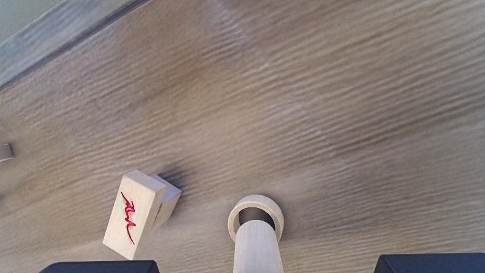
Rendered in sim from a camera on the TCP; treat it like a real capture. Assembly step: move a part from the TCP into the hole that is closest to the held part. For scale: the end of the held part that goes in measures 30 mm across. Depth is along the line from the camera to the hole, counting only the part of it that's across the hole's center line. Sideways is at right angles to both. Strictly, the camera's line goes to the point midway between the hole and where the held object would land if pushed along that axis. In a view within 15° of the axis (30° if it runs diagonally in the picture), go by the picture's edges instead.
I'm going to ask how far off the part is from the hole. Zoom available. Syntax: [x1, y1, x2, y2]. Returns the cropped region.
[190, 163, 300, 273]
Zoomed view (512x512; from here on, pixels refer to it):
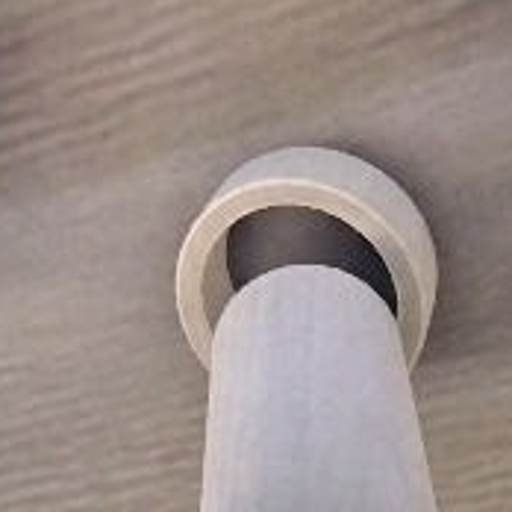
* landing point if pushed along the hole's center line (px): [313, 336]

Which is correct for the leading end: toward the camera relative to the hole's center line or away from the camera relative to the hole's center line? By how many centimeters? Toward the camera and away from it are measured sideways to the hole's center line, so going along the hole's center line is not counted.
away, 0.4 cm

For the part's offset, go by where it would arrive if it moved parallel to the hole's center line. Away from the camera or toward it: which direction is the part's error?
Away from the camera.
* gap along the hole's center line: 0.5 cm

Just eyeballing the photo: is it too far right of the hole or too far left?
It's too far right.

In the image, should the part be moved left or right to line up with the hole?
Left
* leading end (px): [306, 352]
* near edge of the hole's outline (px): [334, 215]
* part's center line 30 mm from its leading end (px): [314, 472]

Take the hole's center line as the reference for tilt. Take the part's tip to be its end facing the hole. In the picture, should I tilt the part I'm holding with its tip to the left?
No
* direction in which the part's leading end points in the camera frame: [0.02, -0.16, 0.99]
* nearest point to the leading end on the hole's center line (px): [289, 318]
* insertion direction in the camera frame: [0.26, -0.14, 0.95]
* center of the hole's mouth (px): [296, 302]
